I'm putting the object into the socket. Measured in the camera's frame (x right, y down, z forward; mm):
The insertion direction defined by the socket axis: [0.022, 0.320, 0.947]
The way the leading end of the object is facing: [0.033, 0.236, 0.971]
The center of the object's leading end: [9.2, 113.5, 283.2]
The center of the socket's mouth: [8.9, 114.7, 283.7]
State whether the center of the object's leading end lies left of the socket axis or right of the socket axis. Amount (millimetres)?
0.4 mm right

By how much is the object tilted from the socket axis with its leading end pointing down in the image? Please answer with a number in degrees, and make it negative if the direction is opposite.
-5.0

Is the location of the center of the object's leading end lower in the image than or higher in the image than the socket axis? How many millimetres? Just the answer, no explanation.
1.0 mm higher

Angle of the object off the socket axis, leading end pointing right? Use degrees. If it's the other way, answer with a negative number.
0.6
